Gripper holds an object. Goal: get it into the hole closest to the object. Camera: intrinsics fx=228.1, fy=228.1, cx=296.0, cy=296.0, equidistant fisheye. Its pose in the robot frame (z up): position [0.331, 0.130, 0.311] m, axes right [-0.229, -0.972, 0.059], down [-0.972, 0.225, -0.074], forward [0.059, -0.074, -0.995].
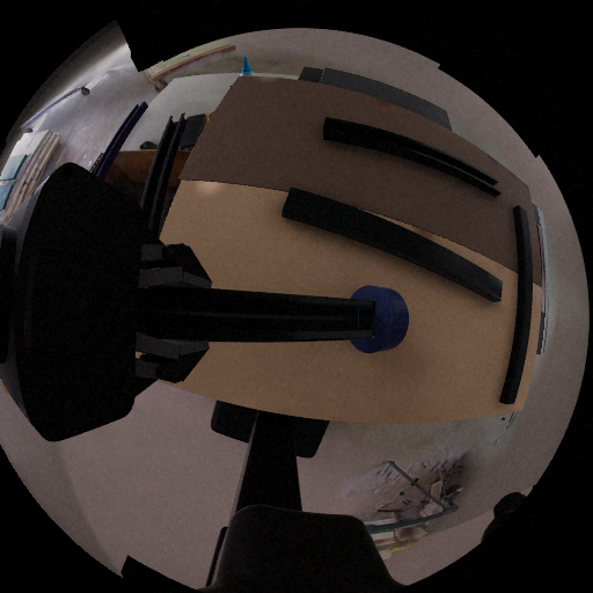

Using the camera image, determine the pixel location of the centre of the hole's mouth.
(366, 319)
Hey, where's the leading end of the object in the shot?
(364, 319)
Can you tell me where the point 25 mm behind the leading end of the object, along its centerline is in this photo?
(345, 319)
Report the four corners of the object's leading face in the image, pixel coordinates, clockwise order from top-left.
(357, 301), (372, 300), (372, 339), (357, 337)
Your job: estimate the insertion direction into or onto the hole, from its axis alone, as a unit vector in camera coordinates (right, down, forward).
[0.86, 0.07, 0.50]
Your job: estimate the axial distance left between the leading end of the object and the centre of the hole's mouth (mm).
12
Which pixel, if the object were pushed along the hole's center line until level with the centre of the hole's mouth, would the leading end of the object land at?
(372, 319)
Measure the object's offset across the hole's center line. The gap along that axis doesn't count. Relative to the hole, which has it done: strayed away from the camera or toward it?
toward
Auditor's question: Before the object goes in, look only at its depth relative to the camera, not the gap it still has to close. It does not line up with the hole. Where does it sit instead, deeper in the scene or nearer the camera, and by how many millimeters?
Nearer the camera, 8 mm
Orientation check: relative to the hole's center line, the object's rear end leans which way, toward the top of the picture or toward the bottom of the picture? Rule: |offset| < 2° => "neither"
neither
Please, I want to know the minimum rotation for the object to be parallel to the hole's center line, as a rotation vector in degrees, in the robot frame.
[5, -1, 0]
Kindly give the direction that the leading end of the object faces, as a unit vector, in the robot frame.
[-0.25, -0.90, -0.37]
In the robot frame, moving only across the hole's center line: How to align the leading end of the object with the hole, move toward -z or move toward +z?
-z
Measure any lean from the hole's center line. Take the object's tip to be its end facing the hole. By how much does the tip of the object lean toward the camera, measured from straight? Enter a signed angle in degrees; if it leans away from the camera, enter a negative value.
5°
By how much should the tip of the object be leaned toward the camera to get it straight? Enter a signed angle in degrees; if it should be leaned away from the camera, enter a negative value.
-5°
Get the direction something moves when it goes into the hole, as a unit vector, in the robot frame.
[-0.24, -0.86, -0.45]
